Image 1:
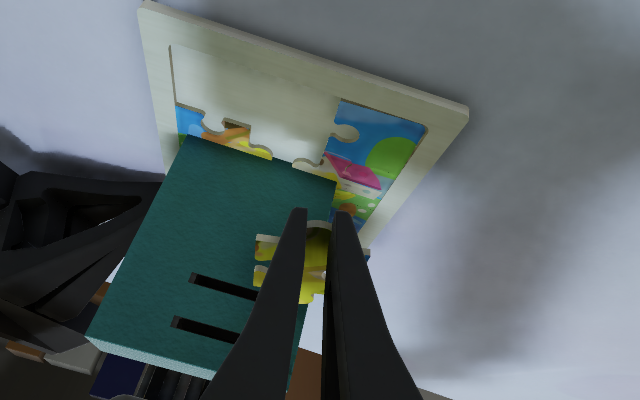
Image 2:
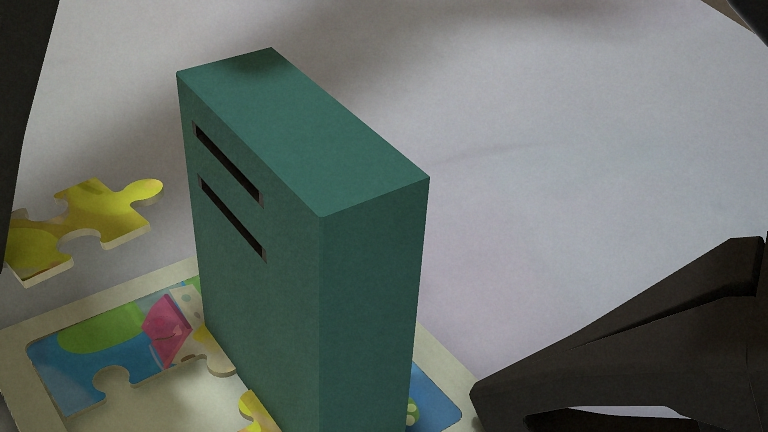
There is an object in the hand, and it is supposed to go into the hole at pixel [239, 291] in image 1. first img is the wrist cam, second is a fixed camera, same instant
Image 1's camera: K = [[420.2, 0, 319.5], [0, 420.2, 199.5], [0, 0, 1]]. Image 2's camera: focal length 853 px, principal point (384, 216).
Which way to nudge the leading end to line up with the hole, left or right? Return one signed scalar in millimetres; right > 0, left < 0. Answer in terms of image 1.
-19
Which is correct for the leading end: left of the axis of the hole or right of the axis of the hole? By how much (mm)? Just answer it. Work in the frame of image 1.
Right, 19 mm
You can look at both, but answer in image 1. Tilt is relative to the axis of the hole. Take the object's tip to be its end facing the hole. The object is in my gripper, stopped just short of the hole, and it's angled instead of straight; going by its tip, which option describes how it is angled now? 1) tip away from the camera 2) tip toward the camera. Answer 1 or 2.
2
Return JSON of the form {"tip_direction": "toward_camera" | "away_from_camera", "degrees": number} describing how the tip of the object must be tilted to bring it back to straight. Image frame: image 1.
{"tip_direction": "away_from_camera", "degrees": 2}
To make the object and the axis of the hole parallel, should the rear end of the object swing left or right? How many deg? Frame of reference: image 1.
Right, 6°
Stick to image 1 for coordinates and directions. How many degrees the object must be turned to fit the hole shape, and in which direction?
8° clockwise
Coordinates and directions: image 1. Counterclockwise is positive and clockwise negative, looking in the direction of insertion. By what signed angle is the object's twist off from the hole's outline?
+8°
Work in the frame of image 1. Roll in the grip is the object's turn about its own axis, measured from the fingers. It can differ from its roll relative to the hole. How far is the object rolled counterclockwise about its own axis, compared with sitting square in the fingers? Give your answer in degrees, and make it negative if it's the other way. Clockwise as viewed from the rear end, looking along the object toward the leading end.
-1
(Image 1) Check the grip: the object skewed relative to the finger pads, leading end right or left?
Left
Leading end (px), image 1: (297, 300)
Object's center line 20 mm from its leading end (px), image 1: (304, 276)
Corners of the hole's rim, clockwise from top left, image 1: (197, 274), (283, 299), (280, 308), (193, 283)
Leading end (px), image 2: (161, 184)
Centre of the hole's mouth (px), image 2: (230, 216)
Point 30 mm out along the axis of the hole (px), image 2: (104, 260)
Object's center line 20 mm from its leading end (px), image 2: (83, 219)
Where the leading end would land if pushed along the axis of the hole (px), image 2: (194, 174)
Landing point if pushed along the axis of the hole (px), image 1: (292, 307)
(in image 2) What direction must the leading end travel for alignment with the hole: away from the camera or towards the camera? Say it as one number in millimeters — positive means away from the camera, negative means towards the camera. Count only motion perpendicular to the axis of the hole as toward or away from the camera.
-15
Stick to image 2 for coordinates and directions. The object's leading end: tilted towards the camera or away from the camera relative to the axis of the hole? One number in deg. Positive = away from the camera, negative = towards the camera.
2
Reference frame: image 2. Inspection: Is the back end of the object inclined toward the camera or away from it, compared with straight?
The back end is inclined 2° toward the camera.
